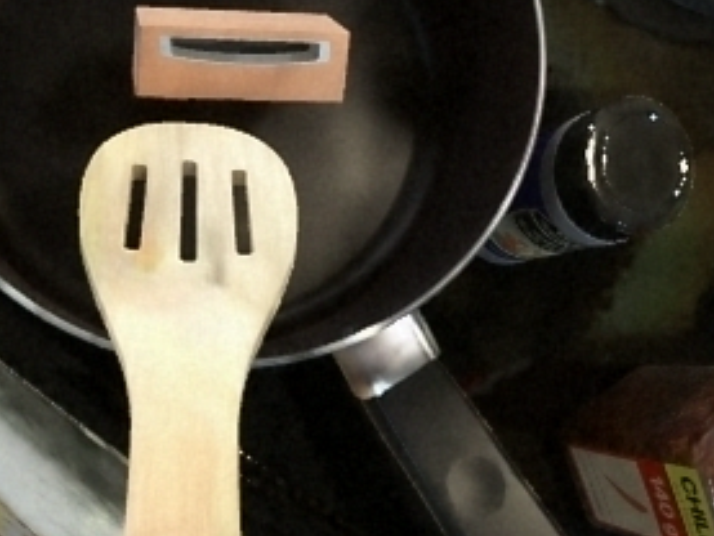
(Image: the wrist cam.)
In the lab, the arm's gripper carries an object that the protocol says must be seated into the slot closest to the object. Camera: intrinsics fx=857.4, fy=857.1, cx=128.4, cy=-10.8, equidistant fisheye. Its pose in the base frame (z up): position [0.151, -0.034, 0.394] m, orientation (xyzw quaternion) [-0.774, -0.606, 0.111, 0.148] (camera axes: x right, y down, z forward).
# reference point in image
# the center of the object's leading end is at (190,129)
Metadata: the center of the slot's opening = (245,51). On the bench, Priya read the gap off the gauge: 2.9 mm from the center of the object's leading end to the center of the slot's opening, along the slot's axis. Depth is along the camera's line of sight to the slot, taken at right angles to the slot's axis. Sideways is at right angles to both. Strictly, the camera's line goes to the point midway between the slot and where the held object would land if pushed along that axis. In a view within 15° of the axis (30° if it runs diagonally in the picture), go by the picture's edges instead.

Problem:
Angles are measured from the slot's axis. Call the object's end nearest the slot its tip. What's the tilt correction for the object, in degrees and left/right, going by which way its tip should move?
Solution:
10° left

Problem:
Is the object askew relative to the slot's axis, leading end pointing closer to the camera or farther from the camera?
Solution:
Closer

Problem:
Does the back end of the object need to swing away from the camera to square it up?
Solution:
No

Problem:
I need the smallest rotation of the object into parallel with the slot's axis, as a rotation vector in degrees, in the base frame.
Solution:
[-7, -10, 3]

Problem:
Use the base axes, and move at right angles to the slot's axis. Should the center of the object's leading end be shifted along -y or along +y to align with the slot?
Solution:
+y

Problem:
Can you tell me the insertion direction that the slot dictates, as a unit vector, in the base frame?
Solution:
[-0.49, 0.10, -0.86]

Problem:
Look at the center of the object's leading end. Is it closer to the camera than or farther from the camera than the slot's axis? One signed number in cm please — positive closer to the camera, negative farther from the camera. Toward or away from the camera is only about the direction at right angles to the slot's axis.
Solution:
-1.4

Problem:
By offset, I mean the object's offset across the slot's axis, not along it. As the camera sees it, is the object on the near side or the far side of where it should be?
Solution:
the far side

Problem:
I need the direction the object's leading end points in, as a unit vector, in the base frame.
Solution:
[-0.63, 0.23, -0.74]

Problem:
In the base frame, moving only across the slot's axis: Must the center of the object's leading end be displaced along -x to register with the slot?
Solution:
Yes

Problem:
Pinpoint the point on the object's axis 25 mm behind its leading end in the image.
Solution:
(190,173)

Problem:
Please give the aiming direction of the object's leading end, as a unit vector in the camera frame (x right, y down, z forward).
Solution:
[0.07, -0.35, 0.93]

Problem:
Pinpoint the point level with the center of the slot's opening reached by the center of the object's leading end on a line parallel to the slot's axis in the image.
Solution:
(189,126)

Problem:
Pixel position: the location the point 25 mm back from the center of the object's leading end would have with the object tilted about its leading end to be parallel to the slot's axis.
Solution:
(198,157)

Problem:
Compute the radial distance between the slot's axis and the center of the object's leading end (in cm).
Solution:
2.9
